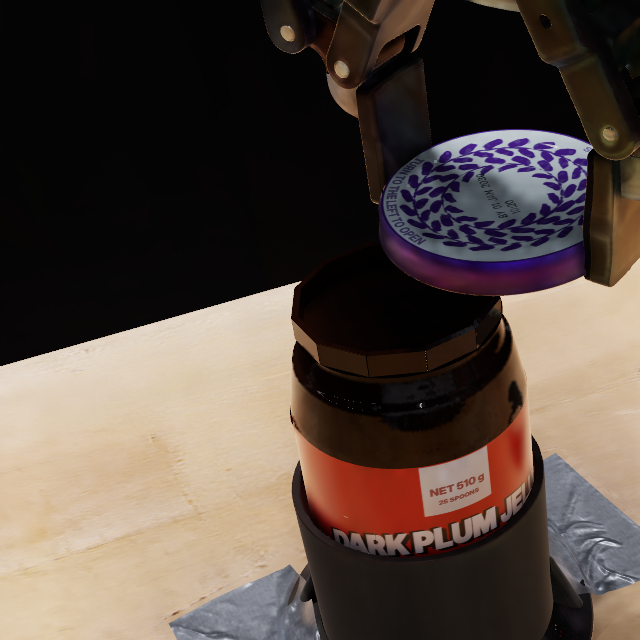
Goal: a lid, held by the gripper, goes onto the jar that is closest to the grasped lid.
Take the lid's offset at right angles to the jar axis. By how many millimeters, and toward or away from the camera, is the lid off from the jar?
2 mm toward the camera.

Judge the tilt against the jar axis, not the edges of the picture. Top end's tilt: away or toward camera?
toward

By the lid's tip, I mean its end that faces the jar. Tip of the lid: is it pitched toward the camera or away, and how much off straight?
Away, 4°

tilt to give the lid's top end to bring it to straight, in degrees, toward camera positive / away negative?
-4°

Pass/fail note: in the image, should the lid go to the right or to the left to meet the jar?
To the left
